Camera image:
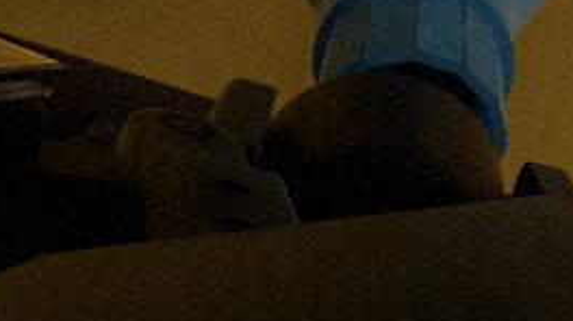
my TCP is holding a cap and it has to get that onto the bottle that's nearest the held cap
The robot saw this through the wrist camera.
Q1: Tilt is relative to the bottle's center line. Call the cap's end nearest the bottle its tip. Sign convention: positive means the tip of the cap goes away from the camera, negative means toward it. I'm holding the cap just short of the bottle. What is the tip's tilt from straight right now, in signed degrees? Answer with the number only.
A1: 6
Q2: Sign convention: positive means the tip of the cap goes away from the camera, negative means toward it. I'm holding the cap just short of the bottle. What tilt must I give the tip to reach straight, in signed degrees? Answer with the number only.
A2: -6
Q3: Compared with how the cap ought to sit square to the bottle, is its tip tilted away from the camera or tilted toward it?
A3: Away from the camera
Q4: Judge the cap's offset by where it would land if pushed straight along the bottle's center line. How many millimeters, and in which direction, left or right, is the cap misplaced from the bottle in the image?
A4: 4.1 mm, left
